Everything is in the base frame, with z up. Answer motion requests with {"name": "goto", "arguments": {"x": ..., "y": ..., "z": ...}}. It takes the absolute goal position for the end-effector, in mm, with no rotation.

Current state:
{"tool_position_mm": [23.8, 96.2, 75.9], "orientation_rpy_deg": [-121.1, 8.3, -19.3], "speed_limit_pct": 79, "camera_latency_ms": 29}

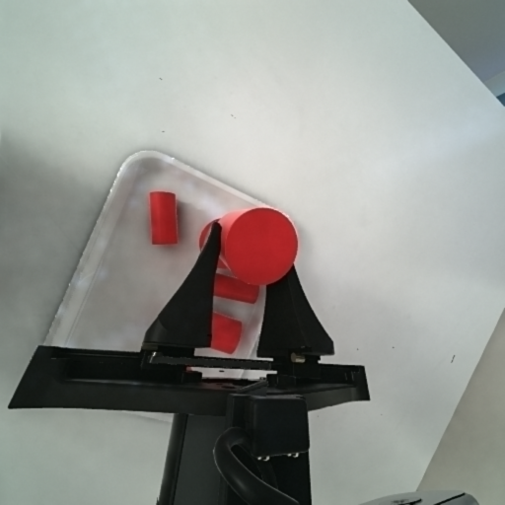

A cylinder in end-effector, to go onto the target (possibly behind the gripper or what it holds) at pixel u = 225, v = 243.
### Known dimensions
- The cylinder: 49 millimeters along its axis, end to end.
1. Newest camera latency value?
29 ms
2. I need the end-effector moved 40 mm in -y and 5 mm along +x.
{"name": "goto", "arguments": {"x": 28.8, "y": 56.2, "z": 75.9}}
